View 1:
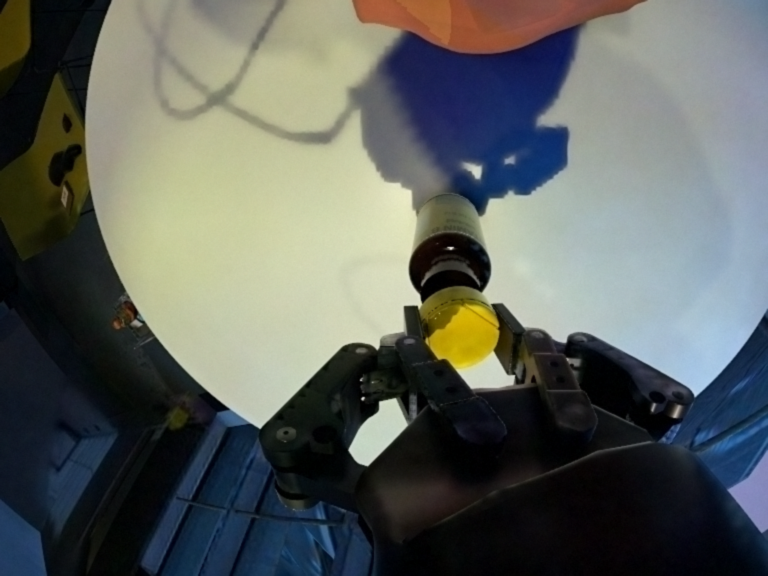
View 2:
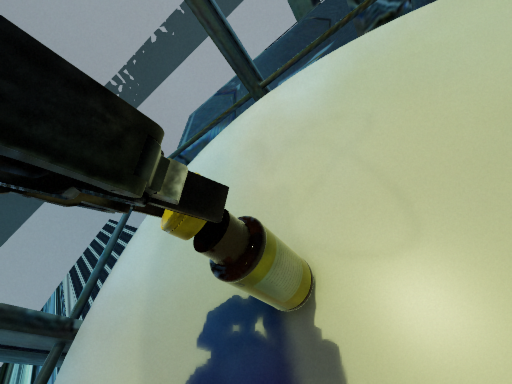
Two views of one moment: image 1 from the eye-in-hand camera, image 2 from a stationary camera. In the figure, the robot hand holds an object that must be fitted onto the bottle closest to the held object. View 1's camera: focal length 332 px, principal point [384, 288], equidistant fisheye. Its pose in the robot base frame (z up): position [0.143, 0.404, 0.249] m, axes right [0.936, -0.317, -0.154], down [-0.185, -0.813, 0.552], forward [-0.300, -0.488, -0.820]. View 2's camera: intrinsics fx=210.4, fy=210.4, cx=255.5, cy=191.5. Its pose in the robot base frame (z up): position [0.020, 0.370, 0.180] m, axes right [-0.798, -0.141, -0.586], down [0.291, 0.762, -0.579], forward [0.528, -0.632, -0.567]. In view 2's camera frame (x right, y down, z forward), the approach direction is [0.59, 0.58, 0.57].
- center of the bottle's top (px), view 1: [450, 296]
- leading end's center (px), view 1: [454, 319]
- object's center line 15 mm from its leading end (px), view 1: [460, 338]
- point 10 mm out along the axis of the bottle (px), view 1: [450, 307]
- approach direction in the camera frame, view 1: [0.15, -0.55, 0.82]
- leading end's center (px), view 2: [200, 211]
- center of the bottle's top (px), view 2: [210, 229]
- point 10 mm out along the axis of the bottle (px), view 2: [199, 221]
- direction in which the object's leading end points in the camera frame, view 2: [0.72, 0.53, 0.46]
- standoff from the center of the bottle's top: 12 mm
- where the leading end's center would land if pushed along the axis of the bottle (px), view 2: [213, 221]
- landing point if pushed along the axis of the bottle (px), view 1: [454, 305]
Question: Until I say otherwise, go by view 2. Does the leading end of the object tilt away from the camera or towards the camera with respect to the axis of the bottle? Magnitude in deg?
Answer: towards, 9°
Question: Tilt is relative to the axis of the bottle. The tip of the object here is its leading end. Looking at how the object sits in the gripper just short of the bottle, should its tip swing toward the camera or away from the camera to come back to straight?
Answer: Its tip should swing 9° away from the camera.
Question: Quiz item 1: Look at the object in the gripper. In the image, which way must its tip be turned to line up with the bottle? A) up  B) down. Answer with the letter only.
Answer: B
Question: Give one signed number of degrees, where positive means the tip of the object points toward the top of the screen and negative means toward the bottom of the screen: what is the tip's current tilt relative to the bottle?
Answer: 5
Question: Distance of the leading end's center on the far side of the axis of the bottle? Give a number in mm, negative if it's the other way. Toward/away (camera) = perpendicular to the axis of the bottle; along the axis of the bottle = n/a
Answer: +4
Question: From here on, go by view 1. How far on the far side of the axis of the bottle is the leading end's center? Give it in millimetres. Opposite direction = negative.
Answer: +6
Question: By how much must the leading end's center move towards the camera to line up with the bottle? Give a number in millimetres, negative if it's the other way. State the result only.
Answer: +6
